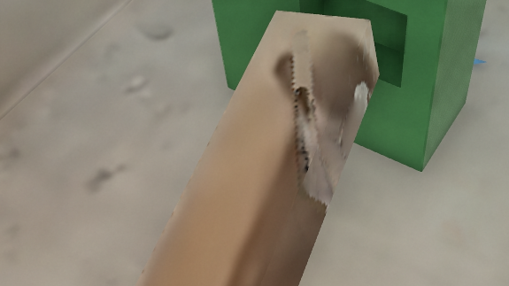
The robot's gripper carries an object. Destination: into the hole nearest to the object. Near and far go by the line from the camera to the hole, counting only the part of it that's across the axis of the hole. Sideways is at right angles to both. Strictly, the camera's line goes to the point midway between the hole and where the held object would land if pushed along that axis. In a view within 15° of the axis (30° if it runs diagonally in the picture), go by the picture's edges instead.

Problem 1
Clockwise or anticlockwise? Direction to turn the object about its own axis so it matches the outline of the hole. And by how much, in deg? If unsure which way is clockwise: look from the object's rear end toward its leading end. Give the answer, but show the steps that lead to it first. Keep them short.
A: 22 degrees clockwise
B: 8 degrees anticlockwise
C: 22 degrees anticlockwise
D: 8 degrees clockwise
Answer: Across its leading end, its midline runs from [285, 36] to [375, 48]
Matched to the hole, that would run from [284, 31] to [375, 53]
So it's rolled about 8° anticlockwise
Answer: D
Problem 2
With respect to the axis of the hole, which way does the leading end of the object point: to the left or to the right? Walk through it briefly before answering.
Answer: Leading end at [329, 41]
50 mm back along its center line: [257, 192]
If it were straight, that would be at [222, 171]
The difference has a component of 40.3 px to the right
At about 4.28 px/mm, that's 40.3 / 4.28 = 9.4 mm
Its rear end leans asin(9.4 / 50) = 11° that way, so its leading end points to the left
Answer: left
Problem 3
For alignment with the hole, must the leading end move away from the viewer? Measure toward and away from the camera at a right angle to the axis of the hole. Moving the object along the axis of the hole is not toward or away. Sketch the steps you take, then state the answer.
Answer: Leading end at [329, 41], hole at [350, 33]
Gap along the axis ≈ 5.5 mm
Pushed straight in, it lands at [339, 29]
Its miss has a component of 4.8 px away from the viewer
Scale that way ≈ 2.41 px/mm
Offset = 4.8 / 2.41 = 2.0 mm
Answer: no
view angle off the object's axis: 51 degrees
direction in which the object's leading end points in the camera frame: [0.34, -0.81, 0.48]
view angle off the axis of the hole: 50 degrees
